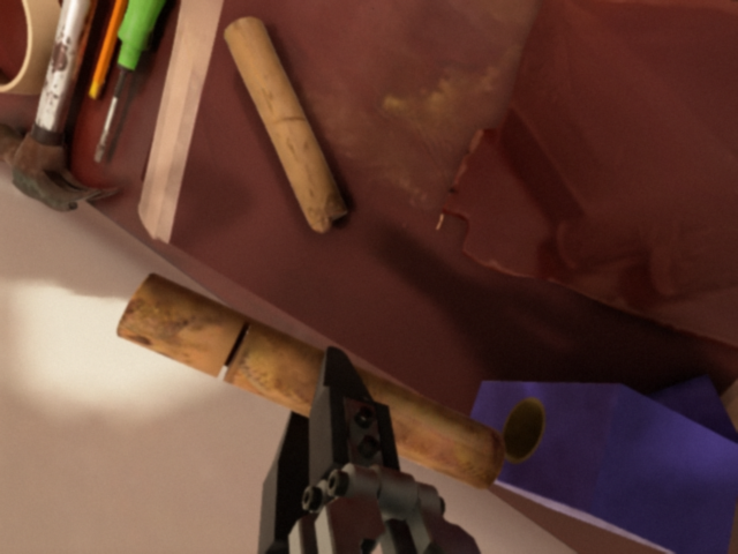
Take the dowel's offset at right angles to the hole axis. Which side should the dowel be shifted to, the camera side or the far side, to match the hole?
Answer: The far side, 10.7 mm.
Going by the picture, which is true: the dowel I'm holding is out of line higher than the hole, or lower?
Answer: lower
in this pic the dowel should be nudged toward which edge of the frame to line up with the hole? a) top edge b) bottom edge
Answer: a
